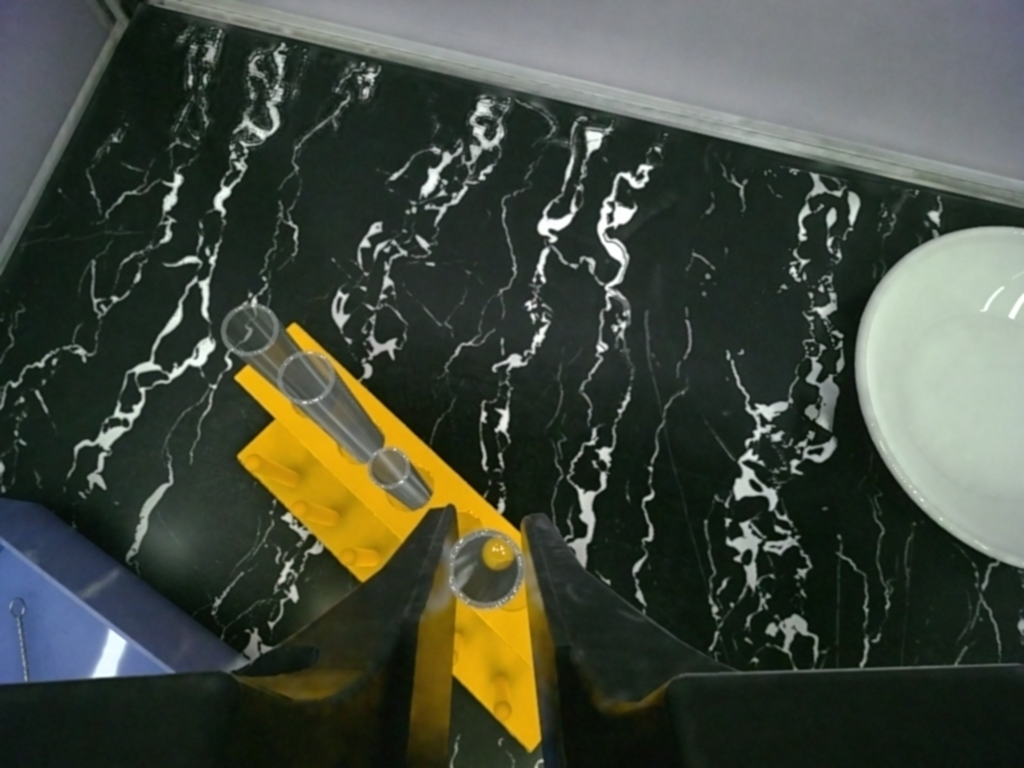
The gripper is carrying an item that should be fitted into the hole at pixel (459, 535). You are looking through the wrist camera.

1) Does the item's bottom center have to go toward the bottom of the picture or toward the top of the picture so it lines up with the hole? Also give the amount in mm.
8.3 mm up

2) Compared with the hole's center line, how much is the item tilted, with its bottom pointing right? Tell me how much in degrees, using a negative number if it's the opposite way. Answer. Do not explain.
2

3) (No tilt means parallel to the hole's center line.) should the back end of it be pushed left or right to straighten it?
right

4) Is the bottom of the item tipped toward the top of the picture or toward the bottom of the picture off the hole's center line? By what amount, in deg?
2° up
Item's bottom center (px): (498, 553)
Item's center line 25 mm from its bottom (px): (497, 554)
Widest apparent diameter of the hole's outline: 50 px
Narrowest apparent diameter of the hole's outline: 48 px
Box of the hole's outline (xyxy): [435, 510, 484, 560]
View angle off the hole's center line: 4°
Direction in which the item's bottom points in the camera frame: [0.00, 0.23, 0.97]
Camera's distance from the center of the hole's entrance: 30.3 cm
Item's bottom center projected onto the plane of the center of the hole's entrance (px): (498, 554)
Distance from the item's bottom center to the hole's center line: 19.2 mm
